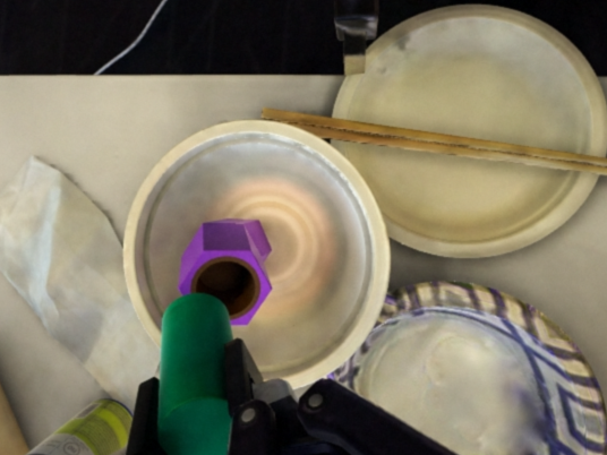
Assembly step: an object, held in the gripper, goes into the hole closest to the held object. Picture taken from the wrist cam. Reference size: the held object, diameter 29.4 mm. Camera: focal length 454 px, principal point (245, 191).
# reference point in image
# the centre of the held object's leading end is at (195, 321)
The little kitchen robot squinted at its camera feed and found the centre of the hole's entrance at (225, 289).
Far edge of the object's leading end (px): (197, 348)
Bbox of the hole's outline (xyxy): [195, 261, 255, 316]
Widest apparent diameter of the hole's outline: 60 px
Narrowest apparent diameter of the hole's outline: 54 px
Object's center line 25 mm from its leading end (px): (199, 360)
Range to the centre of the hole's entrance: 23.6 cm
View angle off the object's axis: 36°
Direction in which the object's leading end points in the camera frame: [-0.15, -0.34, 0.93]
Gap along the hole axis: 30.6 mm
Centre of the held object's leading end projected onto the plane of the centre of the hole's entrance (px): (196, 290)

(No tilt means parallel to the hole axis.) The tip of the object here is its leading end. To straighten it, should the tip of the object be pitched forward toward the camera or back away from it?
The tip should be pitched back away from the camera.

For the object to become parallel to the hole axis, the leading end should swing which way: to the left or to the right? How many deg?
3° right
